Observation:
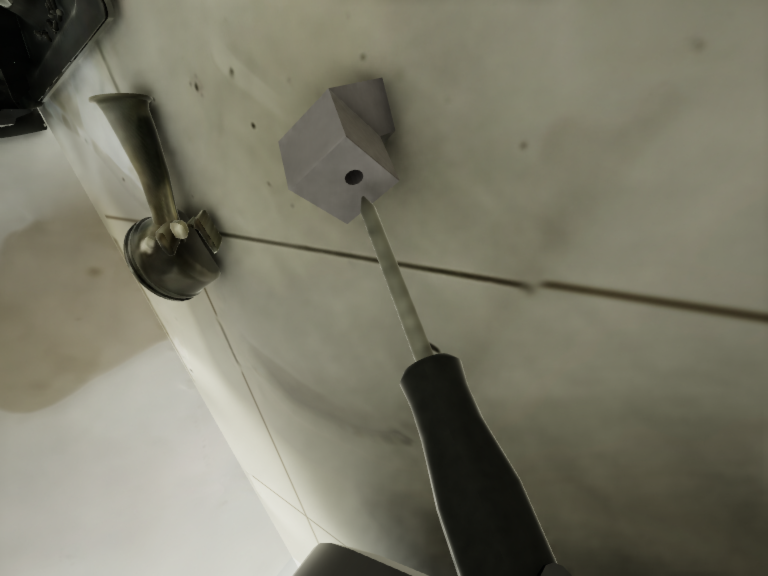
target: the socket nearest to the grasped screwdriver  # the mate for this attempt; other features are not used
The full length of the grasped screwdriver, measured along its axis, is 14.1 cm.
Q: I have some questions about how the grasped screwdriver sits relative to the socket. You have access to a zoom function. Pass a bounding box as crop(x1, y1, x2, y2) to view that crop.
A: crop(300, 150, 430, 280)
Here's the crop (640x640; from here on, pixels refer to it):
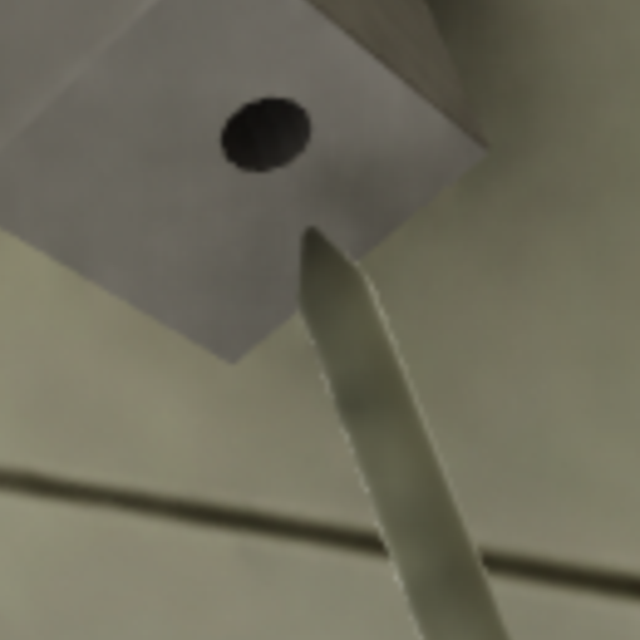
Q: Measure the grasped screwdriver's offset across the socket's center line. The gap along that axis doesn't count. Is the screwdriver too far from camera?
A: Yes
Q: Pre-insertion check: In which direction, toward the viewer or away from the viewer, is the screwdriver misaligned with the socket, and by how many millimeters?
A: Away from the viewer, 3.2 mm
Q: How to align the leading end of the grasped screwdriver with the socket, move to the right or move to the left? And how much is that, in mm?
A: 0.6 mm left
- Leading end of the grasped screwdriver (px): (310, 233)
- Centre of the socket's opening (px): (266, 135)
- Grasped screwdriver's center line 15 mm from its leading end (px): (373, 396)
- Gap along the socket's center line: 6.7 mm
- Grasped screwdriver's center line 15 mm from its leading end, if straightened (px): (369, 396)
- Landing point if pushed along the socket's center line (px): (287, 166)
